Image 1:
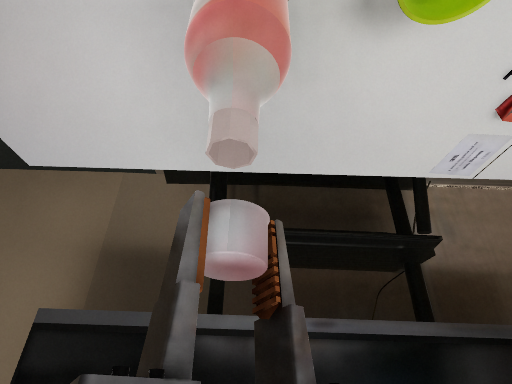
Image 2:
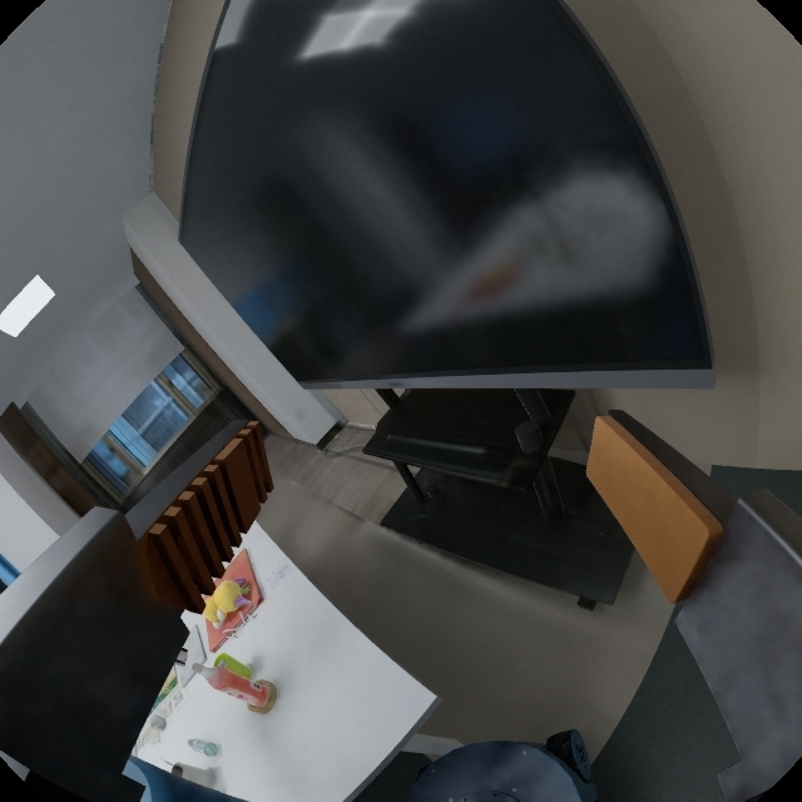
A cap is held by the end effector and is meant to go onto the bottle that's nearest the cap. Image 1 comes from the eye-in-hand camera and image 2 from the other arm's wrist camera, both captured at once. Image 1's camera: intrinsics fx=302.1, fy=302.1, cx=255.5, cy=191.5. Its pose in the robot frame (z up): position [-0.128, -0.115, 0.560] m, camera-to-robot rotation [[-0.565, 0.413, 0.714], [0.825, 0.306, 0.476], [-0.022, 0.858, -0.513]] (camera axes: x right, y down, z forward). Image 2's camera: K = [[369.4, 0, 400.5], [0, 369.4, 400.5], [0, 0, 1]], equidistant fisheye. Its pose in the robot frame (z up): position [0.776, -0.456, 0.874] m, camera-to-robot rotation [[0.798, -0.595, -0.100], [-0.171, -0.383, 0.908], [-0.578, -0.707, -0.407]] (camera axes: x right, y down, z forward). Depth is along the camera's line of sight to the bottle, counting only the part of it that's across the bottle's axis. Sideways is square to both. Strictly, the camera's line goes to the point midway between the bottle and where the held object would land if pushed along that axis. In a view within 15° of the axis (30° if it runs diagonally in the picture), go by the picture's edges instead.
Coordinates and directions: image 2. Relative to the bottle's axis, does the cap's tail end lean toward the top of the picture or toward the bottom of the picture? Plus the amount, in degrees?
down, 4°
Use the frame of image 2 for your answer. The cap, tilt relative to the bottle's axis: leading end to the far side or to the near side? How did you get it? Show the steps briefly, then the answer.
If it were straight, the cap would be seen about 67° from end-on
It's seen about 70° from end-on
Its tail end leans 70 - 67 = 3° to the far side, so its leading end points to the near side
So: near side
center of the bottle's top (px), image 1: (231, 153)
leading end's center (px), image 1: (233, 219)
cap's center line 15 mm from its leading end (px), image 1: (231, 251)
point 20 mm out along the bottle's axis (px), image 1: (228, 190)
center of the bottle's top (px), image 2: (194, 666)
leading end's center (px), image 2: (184, 658)
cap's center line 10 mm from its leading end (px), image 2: (181, 656)
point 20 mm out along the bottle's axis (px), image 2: (187, 662)
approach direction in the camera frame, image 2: [0.58, 0.71, 0.41]
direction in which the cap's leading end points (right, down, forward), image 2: [0.62, 0.65, 0.44]
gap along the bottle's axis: 30.4 mm
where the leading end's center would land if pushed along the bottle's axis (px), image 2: (195, 663)
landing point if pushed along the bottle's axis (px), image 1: (237, 163)
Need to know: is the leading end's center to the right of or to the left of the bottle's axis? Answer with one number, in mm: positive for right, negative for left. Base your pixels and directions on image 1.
3.1
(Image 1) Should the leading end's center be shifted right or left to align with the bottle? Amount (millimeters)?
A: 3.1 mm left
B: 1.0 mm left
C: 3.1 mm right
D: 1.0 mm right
A
